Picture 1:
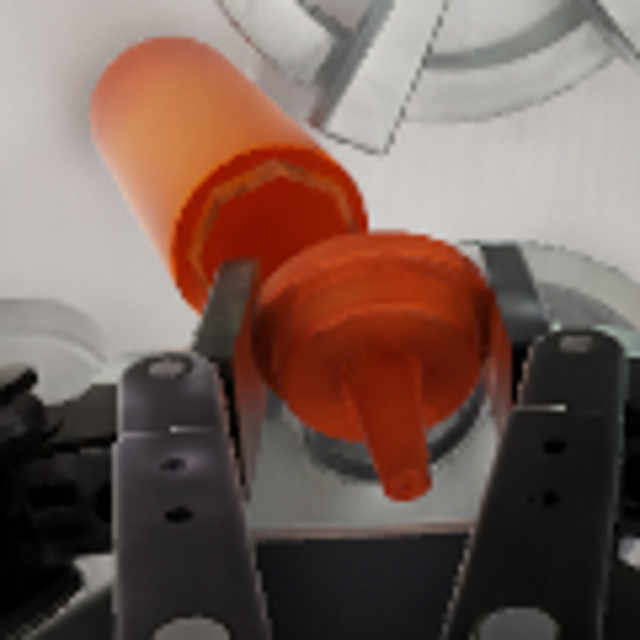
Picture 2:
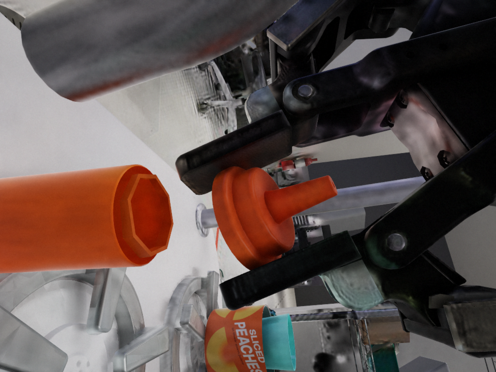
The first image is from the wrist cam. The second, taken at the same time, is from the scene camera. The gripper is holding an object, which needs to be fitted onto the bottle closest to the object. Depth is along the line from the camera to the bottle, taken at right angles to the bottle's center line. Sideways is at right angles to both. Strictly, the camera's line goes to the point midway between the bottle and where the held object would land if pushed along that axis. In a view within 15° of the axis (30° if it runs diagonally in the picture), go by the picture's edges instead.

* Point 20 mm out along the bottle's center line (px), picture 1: (310, 306)
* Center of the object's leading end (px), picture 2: (243, 220)
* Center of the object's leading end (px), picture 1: (371, 318)
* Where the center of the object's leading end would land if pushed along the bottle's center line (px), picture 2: (157, 232)
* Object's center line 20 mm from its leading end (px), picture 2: (297, 194)
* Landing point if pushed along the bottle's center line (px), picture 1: (314, 231)
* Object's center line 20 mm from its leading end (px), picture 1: (385, 426)

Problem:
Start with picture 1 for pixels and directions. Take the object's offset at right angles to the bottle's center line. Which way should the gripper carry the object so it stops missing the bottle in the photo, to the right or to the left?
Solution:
It should carry it to the left.
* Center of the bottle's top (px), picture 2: (153, 213)
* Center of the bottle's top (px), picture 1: (278, 251)

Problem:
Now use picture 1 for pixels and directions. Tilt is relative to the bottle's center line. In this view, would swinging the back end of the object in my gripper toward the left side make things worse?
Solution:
Yes

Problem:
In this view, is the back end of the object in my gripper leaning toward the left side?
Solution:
Yes

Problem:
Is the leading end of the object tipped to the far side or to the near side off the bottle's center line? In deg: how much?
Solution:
Near side, 10°

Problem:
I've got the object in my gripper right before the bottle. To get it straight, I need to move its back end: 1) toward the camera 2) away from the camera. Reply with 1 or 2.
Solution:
1

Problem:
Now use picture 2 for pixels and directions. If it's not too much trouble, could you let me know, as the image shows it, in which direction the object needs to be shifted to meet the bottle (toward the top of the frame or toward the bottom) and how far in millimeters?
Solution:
Toward the top of the frame, 7 mm
